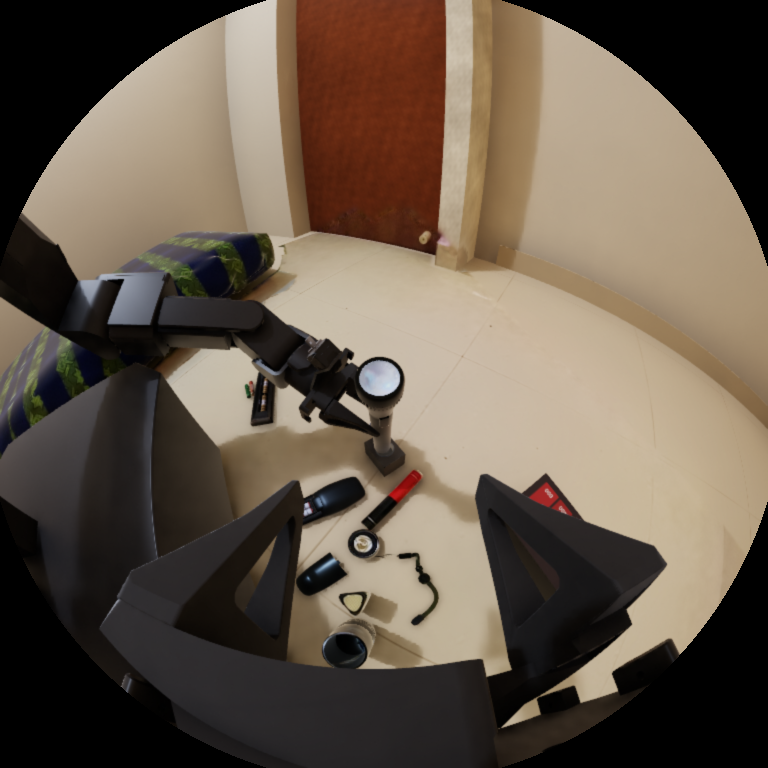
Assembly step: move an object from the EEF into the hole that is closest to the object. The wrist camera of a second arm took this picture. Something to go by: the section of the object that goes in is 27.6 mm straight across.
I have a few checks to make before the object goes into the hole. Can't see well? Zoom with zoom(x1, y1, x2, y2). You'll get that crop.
zoom(330, 370, 430, 470)
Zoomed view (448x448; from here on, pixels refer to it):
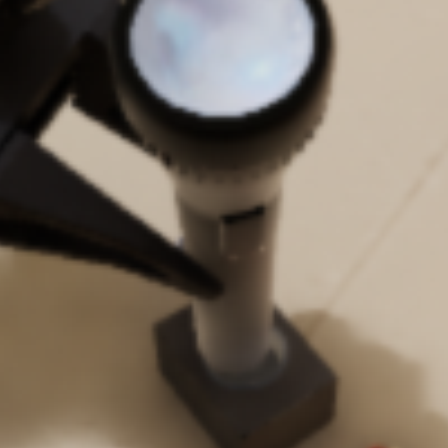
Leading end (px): (233, 339)

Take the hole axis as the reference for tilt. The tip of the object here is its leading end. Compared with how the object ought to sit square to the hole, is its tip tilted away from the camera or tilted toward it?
Away from the camera

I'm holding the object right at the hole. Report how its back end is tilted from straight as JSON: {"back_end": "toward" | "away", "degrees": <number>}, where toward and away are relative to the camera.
{"back_end": "toward", "degrees": 15}

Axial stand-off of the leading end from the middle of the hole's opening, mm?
Can't tell exactly at this size: roughly 0 to 13 mm. A closer look would help.
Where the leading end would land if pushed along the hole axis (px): (234, 344)
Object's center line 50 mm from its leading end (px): (232, 303)
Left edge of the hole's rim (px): (206, 352)
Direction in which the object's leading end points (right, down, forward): [0.00, 0.46, 0.89]
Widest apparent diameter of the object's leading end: 71 px
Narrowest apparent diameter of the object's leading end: 68 px
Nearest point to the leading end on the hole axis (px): (244, 347)

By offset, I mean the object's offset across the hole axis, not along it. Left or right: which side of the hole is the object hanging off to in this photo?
left
